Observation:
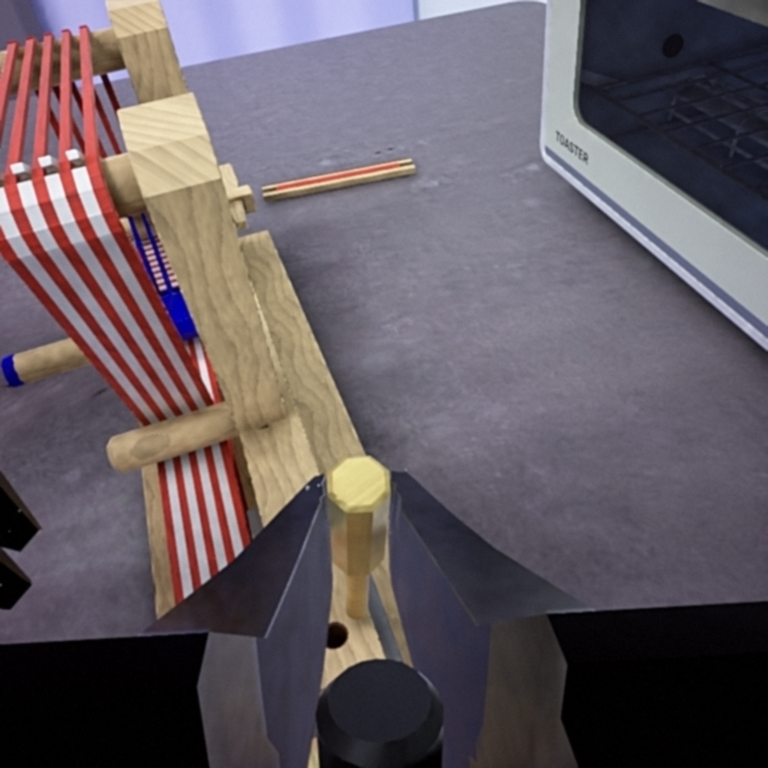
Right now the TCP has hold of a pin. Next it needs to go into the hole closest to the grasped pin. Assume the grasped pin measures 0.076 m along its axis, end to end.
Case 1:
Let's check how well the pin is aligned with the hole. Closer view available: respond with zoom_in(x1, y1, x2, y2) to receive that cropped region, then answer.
zoom_in(280, 530, 420, 670)
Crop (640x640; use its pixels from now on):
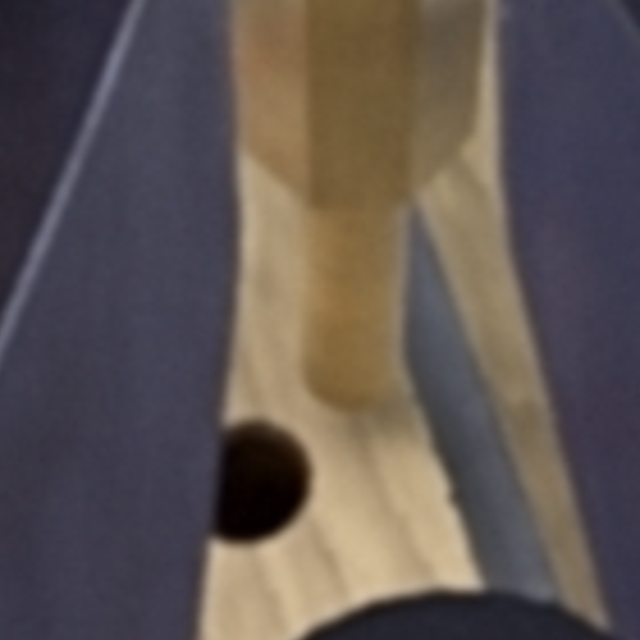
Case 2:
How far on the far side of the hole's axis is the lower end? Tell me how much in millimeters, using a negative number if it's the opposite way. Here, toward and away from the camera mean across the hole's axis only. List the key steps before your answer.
Lower end at (349, 367), hole at (247, 481)
Gap along the axis ≈ 1.9 mm
Pushed straight in, it lands at (353, 383)
Its miss has a component of 58.1 px away from the camera
Scale that way ≈ 15.39 px/mm
Offset = 58.1 / 15.39 = 3.8 mm
Answer: 3.8
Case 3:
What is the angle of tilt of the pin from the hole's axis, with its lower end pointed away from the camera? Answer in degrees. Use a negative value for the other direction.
14
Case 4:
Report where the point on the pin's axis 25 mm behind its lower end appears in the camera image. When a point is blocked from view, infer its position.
(351, 220)
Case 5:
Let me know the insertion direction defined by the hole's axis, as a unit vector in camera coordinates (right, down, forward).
[0.11, 0.73, 0.68]
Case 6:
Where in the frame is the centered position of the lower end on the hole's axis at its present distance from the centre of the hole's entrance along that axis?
(242, 465)
